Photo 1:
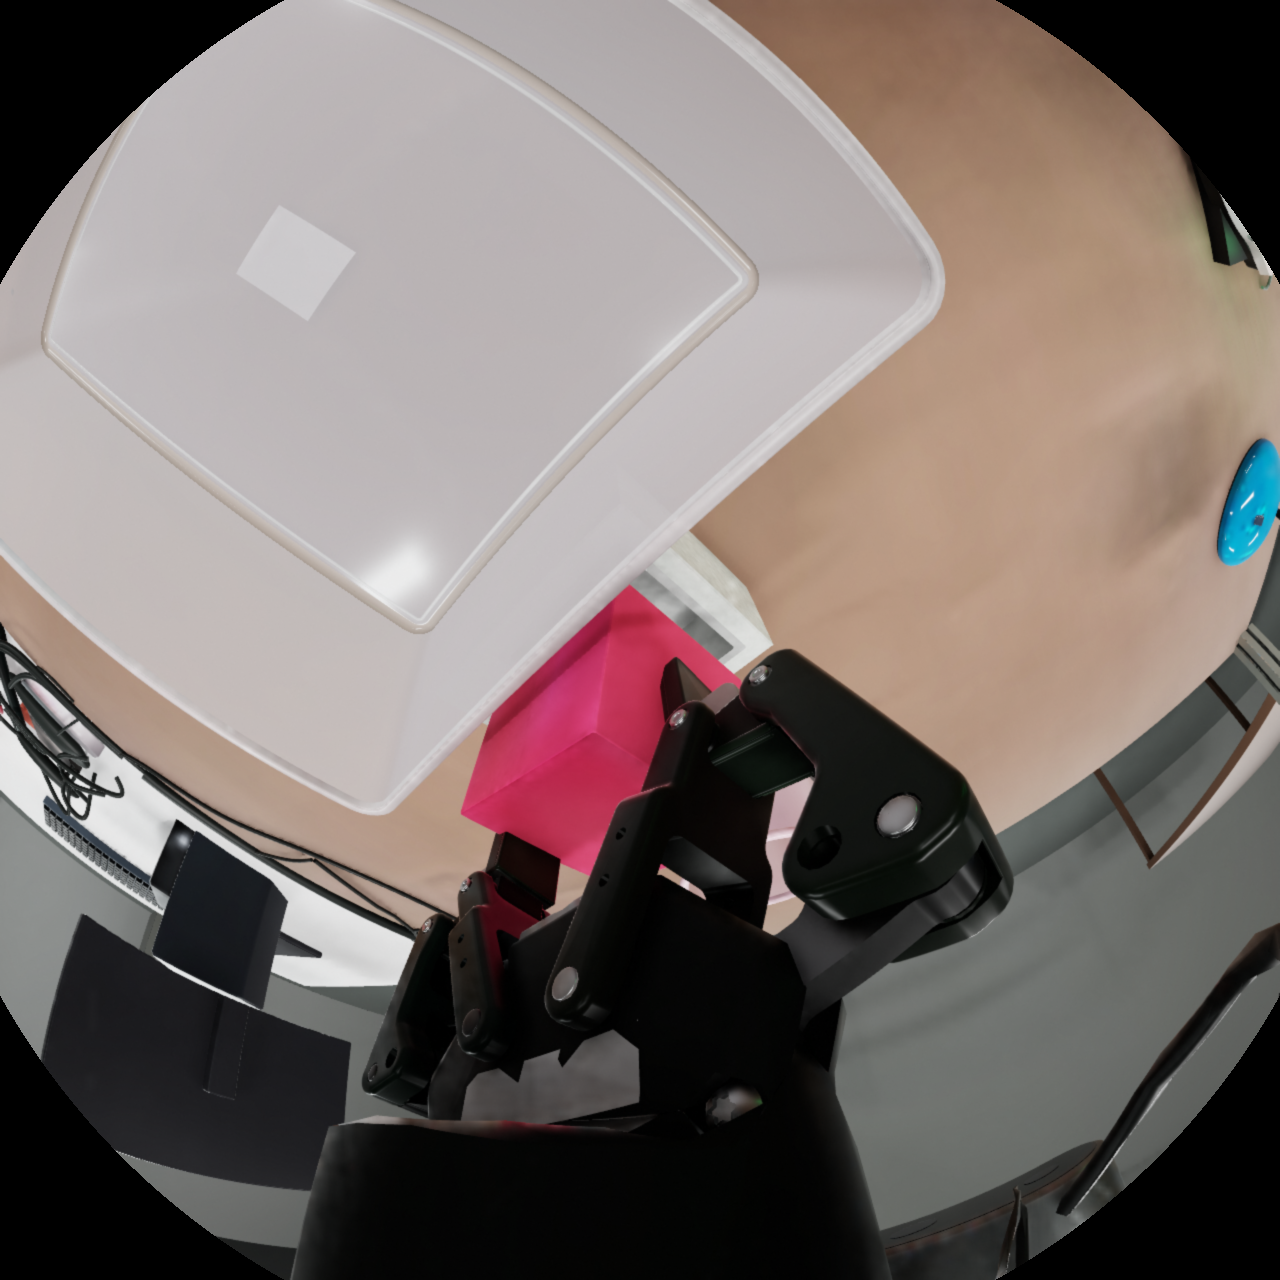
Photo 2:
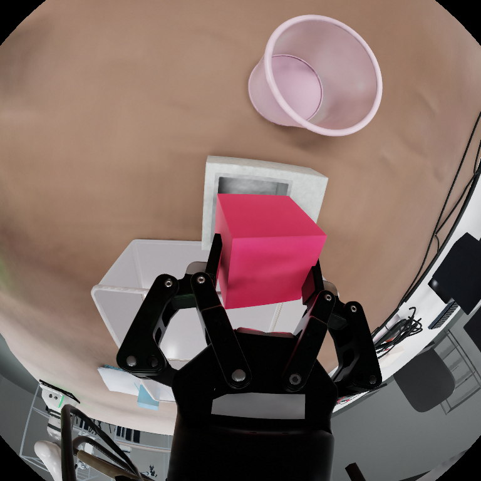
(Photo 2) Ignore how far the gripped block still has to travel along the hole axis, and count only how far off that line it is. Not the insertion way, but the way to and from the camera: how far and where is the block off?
3.3 mm too far from the camera
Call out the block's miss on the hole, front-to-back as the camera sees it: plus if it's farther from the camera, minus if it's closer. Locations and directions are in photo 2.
+3.3 mm
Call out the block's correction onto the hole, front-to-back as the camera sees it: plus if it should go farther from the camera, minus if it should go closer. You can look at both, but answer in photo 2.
-3.3 mm
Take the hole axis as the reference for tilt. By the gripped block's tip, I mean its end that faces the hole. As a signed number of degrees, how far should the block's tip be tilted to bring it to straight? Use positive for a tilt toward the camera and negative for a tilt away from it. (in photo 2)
-7°
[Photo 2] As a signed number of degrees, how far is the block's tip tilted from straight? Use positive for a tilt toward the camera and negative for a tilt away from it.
+7°
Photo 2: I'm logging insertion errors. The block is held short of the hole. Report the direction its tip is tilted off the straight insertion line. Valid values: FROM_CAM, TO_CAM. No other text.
TO_CAM
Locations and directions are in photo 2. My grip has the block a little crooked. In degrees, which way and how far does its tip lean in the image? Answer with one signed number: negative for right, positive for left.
5°
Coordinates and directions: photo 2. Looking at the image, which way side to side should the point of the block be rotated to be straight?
Right
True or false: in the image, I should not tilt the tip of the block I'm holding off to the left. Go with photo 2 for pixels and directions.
True
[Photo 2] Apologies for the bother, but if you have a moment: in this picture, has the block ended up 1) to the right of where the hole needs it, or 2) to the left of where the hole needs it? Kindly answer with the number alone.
2
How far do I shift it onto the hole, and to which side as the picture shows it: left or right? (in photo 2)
4.7 mm to the right
